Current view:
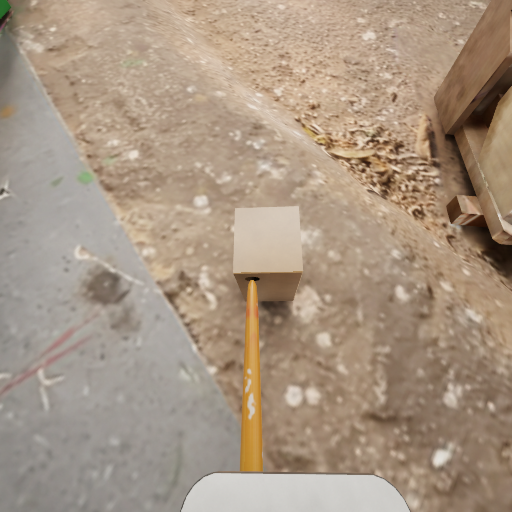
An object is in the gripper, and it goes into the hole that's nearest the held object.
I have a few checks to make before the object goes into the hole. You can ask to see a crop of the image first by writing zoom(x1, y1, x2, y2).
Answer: zoom(190, 240, 290, 340)
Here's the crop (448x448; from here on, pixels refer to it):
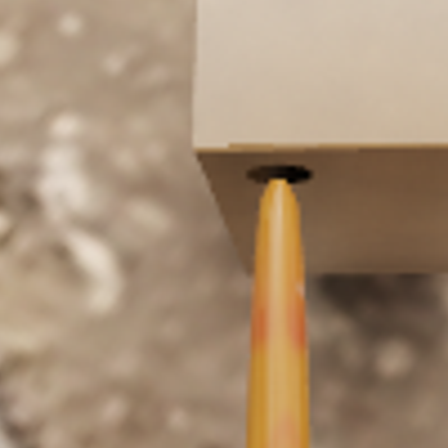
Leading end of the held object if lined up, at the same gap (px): [279, 198]
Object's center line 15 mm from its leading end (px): [278, 304]
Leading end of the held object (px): [279, 181]
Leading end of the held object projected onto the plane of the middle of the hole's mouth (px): [279, 156]
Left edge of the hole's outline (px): [245, 174]
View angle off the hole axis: 73°
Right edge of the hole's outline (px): [313, 174]
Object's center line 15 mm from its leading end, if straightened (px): [278, 304]
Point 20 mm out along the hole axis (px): [279, 331]
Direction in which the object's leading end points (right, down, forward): [0.00, -0.93, 0.37]
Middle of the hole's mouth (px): [279, 174]
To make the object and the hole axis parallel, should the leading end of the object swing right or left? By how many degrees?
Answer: 0°
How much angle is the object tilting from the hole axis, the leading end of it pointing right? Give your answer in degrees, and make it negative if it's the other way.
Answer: 0
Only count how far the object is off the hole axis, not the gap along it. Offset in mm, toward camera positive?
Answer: 7.9 mm
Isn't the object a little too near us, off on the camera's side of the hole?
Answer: Yes
